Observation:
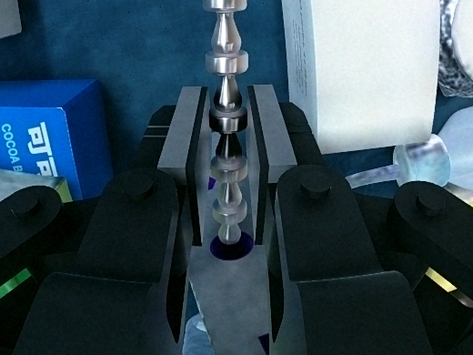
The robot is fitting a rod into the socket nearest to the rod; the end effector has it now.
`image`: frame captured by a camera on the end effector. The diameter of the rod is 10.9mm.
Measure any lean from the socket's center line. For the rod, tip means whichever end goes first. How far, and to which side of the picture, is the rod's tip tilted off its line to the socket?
6° to the left

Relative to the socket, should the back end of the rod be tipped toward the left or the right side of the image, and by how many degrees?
Toward the left side, 6 degrees
